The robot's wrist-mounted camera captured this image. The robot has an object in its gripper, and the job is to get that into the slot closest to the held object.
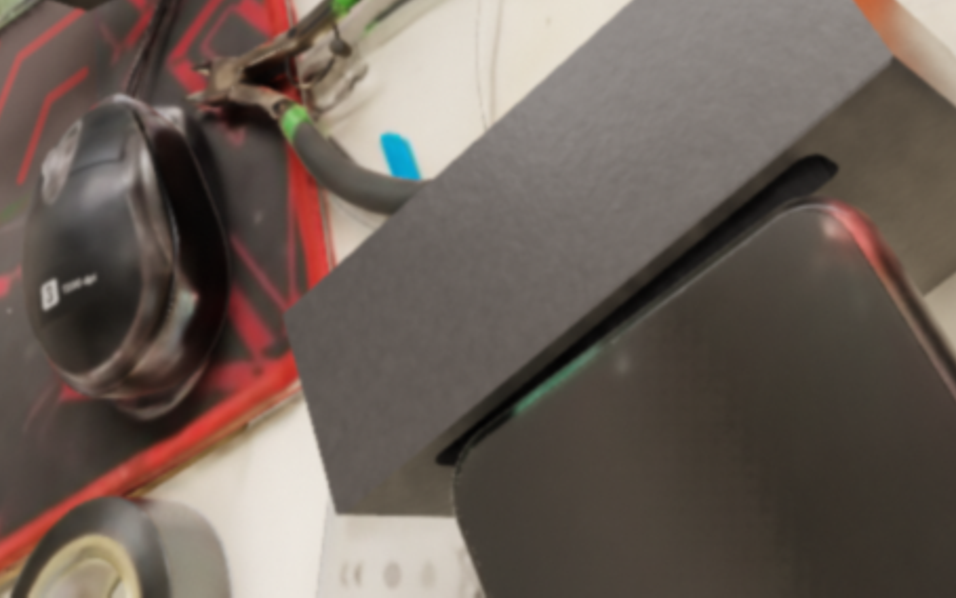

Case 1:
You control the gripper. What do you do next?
Tilt the object's back end 5 deg to the near side, pivoting on its leading end. Turn it 2 deg counterclockwise, as seen from its back end. Shift the object 3.4 mm to the far side. Then guide it straight in.
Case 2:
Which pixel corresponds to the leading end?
x=632, y=323
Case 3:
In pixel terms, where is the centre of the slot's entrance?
x=629, y=320
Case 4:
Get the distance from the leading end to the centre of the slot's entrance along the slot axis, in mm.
2.3 mm
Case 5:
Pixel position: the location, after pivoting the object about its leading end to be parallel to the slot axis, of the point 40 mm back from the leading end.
x=750, y=576
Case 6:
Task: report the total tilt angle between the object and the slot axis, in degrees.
5 deg
